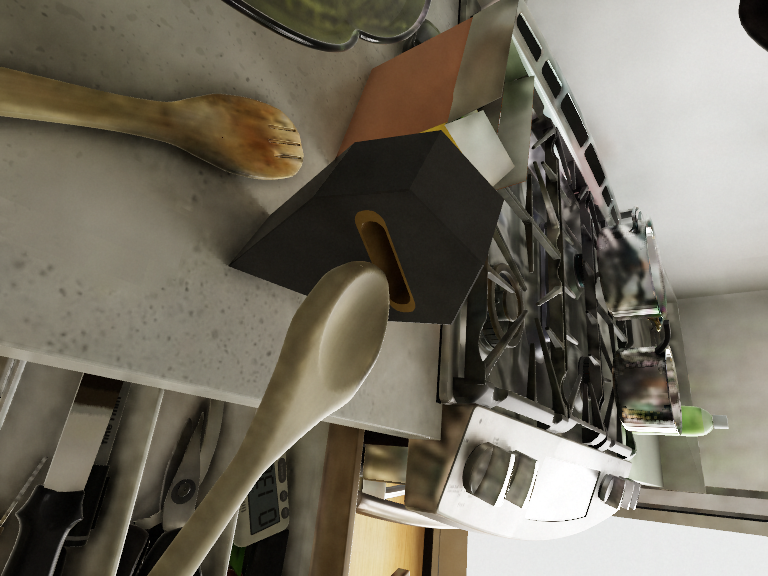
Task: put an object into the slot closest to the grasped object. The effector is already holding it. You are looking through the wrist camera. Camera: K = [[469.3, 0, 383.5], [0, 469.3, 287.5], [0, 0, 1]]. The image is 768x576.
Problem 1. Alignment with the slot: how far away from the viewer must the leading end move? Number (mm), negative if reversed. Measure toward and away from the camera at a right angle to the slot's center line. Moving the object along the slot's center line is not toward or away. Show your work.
Leading end at (382, 276), slot at (386, 265)
Gap along the axis ≈ 7.8 mm
Pushed straight in, it lands at (387, 266)
Its miss has a component of 0.1 px toward the viewer
Scale that way ≈ 1.34 px/mm
Offset = 0.1 / 1.34 = 0.1 mm
Answer: 0.1
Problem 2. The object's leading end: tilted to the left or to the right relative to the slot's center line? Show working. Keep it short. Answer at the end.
Leading end at (382, 276)
50 mm back along its center line: (331, 350)
If it were straight, that would be at (341, 356)
The difference has a component of 12.4 px to the left
At about 2.36 px/mm, that's 12.4 / 2.36 = 5.3 mm
Its rear end leans asin(5.3 / 50) = 6° that way, so its leading end points to the right
Answer: Right
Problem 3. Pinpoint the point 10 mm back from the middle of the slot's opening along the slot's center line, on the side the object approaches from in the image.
(380, 279)
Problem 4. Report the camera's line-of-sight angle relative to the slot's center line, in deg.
48 deg
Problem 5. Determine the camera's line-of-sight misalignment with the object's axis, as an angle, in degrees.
49 deg
